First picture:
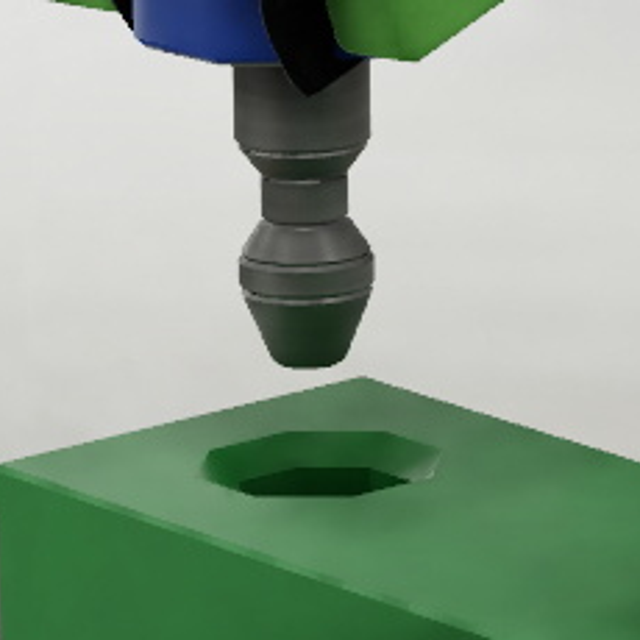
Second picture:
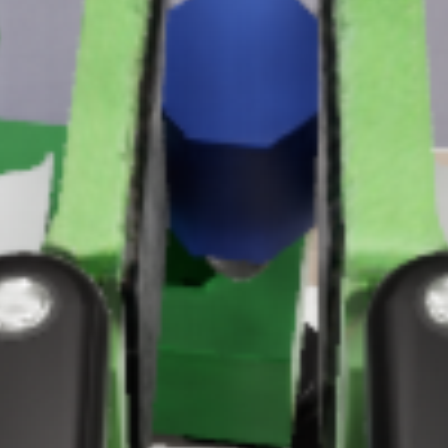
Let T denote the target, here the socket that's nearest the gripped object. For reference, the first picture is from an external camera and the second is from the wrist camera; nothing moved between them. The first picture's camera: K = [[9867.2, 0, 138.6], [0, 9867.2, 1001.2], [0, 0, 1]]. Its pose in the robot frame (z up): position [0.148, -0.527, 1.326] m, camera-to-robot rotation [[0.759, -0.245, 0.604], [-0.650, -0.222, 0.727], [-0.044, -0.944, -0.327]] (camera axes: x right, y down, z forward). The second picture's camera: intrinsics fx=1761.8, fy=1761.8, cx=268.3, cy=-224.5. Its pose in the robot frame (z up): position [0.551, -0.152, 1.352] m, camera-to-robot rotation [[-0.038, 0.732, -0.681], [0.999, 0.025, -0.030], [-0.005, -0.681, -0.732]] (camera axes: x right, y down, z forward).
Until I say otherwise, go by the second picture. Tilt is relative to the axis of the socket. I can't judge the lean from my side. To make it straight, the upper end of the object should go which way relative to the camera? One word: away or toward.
away
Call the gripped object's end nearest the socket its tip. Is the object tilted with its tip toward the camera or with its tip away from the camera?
It's tilted 2° with its tip away from the camera.
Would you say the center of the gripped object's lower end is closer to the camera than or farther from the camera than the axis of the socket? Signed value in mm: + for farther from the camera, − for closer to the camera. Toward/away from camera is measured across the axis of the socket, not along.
-5.0
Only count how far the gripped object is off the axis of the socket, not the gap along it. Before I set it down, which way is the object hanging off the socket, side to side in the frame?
Right
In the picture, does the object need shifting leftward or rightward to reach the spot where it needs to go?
It needs shifting leftward.
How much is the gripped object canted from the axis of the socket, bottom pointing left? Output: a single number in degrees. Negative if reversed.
1
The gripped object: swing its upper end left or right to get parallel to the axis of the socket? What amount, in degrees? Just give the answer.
left, 1°
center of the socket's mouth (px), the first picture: [319, 463]
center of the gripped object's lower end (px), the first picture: [309, 362]
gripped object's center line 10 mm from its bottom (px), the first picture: [303, 171]
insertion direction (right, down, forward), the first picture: [0.04, 0.94, 0.33]
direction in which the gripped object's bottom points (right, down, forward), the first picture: [0.03, 0.96, 0.29]
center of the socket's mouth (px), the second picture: [187, 238]
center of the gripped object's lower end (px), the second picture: [239, 264]
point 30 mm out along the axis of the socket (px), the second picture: [174, 75]
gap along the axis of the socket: 3.3 mm
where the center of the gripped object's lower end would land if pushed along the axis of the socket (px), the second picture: [239, 280]
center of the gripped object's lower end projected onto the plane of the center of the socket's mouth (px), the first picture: [311, 425]
